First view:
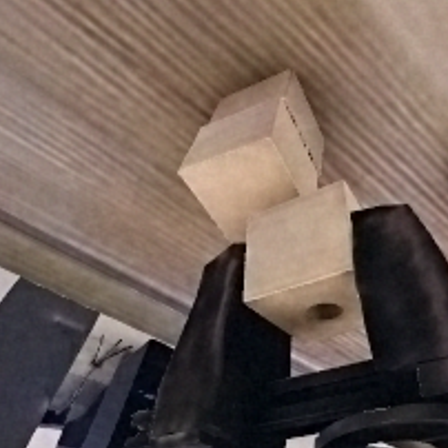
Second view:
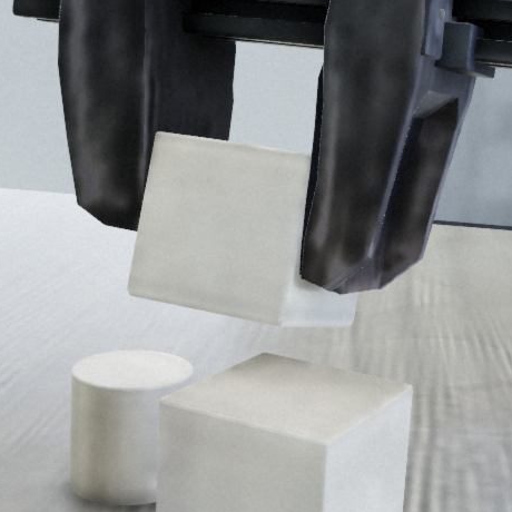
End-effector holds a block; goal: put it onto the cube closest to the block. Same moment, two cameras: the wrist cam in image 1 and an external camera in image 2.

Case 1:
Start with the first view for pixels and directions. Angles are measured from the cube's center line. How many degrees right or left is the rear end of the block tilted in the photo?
7° right.

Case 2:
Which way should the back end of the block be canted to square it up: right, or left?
It should be canted left.

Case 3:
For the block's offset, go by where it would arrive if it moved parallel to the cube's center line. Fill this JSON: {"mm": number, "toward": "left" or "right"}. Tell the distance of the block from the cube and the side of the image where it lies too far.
{"mm": 21, "toward": "right"}

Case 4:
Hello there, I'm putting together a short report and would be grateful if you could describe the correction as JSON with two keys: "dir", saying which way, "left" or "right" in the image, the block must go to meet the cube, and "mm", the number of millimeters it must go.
{"dir": "left", "mm": 21}

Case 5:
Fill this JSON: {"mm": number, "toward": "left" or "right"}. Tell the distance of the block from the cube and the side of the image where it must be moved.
{"mm": 21, "toward": "left"}

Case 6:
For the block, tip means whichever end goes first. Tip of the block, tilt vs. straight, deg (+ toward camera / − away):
11°

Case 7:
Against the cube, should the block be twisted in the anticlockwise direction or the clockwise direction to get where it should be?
clockwise

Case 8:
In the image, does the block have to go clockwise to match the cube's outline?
Yes.

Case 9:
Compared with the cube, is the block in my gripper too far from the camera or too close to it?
It's too far from the camera.
